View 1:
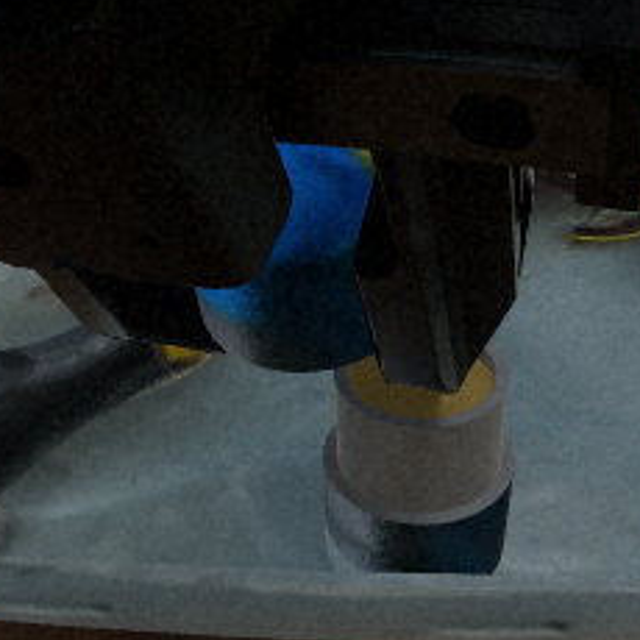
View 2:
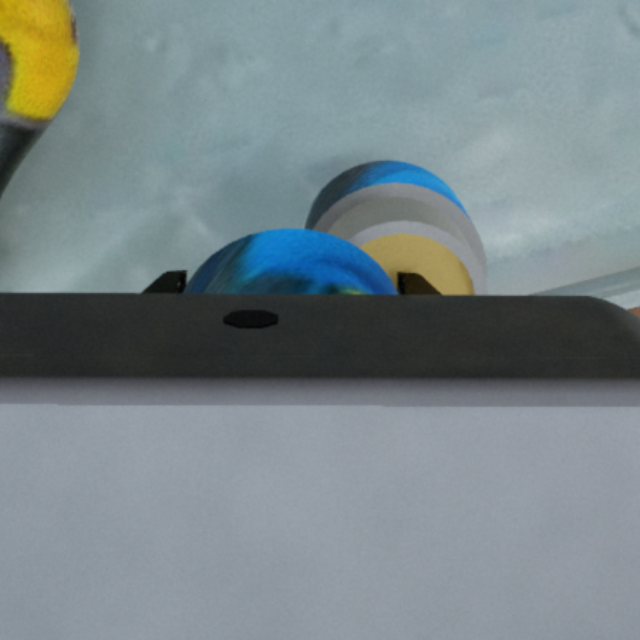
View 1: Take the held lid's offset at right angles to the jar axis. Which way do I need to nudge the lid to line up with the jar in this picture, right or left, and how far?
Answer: Right, 16.4 mm
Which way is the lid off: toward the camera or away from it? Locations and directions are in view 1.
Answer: Away from the camera, 5.1 mm.
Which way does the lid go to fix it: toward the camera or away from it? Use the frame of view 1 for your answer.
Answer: Toward the camera, 5.1 mm.
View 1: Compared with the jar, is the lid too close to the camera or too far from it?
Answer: Too far
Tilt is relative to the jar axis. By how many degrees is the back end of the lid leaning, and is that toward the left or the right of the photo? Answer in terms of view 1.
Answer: 3°, toward the left.
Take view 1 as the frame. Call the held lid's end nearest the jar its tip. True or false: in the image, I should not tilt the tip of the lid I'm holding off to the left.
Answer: False
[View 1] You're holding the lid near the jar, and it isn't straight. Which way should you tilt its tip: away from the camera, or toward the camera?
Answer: toward
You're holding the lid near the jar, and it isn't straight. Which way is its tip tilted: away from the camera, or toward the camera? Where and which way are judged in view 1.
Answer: away
